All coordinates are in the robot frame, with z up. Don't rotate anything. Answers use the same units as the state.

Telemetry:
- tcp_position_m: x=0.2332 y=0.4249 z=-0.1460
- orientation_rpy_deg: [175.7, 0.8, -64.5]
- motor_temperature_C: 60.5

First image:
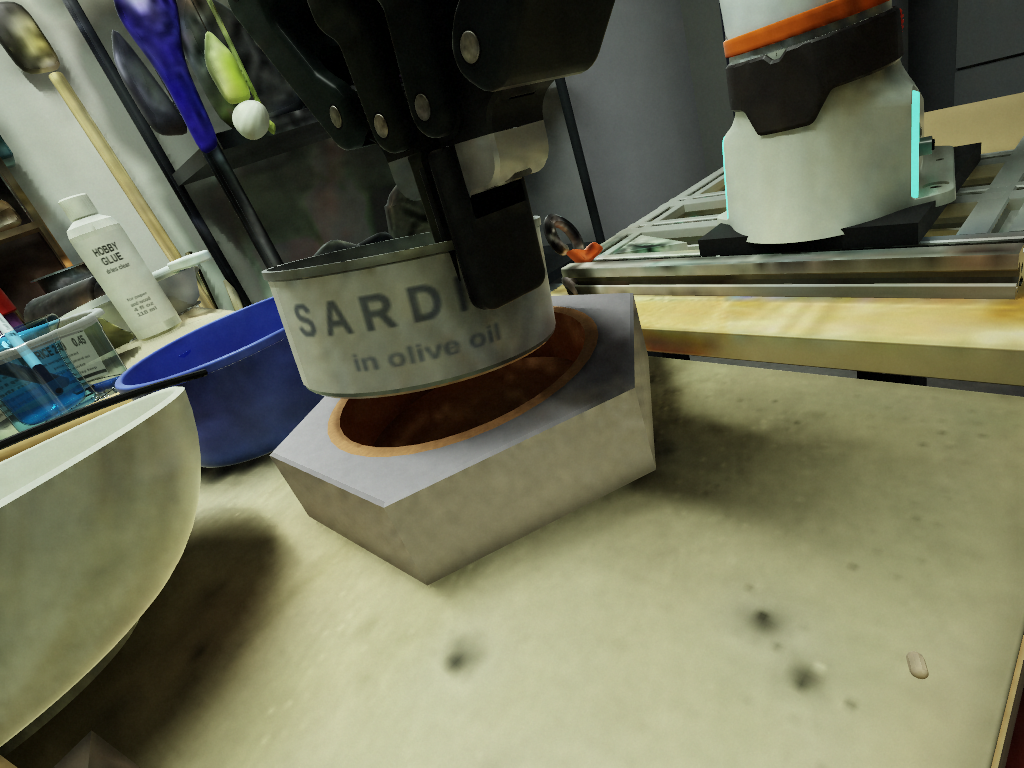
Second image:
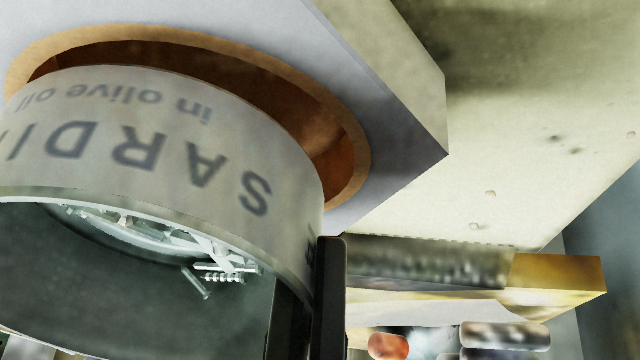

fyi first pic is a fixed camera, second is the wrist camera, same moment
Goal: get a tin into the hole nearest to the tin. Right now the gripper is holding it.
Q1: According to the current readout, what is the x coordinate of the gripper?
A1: 0.2332
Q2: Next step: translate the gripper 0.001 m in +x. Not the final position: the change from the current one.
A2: x=0.0010 y=0.0000 z=0.0000
